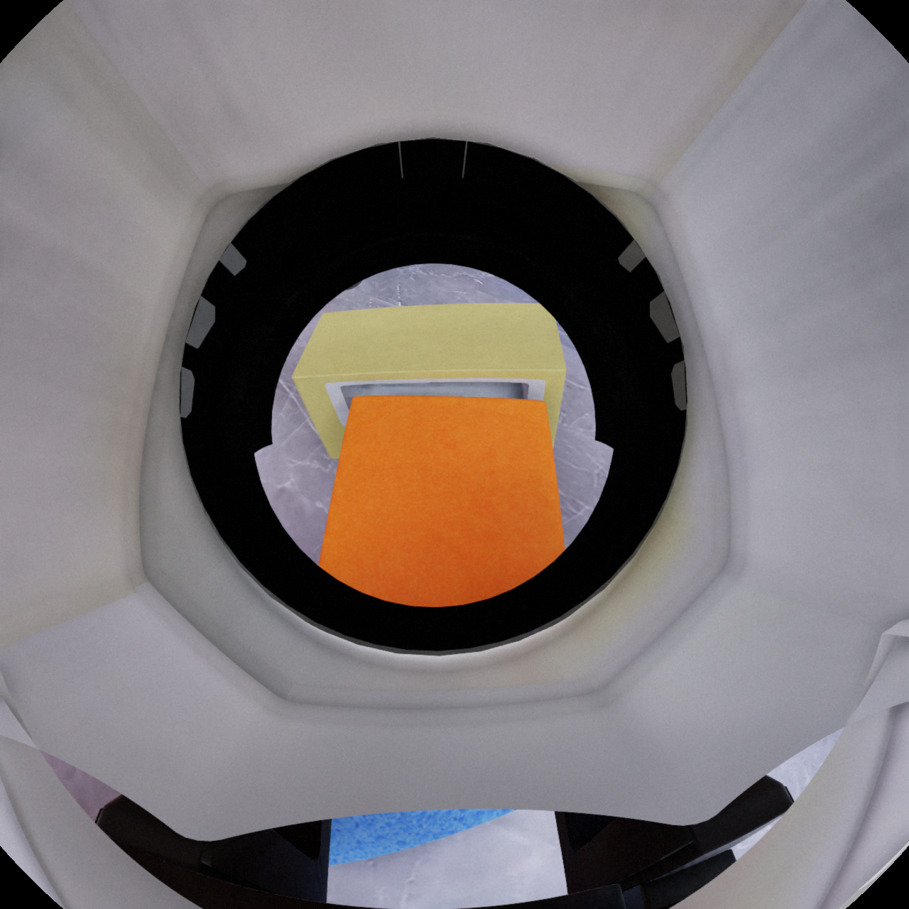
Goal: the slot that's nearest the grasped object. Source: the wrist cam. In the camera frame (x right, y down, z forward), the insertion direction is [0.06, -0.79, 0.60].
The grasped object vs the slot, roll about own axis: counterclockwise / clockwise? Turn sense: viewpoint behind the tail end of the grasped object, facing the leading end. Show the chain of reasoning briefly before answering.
Across its leading end, its midline runs from (358, 411) to (540, 416)
Matched to the slot, that would run from (359, 416) to (542, 411)
So it's rolled about 5° clockwise
=> Clockwise

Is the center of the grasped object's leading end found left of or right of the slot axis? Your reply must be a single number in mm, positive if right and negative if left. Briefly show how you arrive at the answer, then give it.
Leading end at (449, 413), slot at (434, 403)
Gap along the axis ≈ 5.1 mm
Pushed straight in, it lands at (450, 403)
Its miss has a component of 15.7 px right
Scale that way ≈ 2.61 px/mm
Offset = 15.7 / 2.61 = 6.0 mm
=> 6.0

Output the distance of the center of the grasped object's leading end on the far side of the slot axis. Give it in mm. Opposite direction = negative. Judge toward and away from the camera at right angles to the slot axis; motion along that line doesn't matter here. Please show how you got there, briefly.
Leading end at (449, 413), slot at (434, 403)
Gap along the axis ≈ 5.1 mm
Pushed straight in, it lands at (450, 403)
Its miss has a component of 1.3 px towards the camera
Scale that way ≈ 1.81 px/mm
Offset = 1.3 / 1.81 = 0.7 mm
=> -0.7

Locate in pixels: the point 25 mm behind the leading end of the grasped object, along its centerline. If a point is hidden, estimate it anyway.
(446, 467)

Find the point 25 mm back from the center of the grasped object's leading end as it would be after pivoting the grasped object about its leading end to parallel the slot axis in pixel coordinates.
(444, 467)
